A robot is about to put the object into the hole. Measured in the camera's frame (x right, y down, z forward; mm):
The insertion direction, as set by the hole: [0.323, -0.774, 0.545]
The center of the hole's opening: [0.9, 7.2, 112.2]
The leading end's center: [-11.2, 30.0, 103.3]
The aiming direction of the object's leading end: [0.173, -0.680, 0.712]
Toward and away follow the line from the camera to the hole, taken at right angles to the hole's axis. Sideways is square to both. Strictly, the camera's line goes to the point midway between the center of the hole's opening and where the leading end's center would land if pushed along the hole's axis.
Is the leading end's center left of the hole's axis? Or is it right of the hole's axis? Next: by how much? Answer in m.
Left, 0.0026 m
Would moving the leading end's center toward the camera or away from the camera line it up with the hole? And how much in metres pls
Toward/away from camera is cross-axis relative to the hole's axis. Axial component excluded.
Toward, 0.0064 m
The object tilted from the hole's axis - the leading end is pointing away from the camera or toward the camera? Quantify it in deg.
Away, 13 degrees
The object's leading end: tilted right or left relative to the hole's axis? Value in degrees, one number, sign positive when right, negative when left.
-6
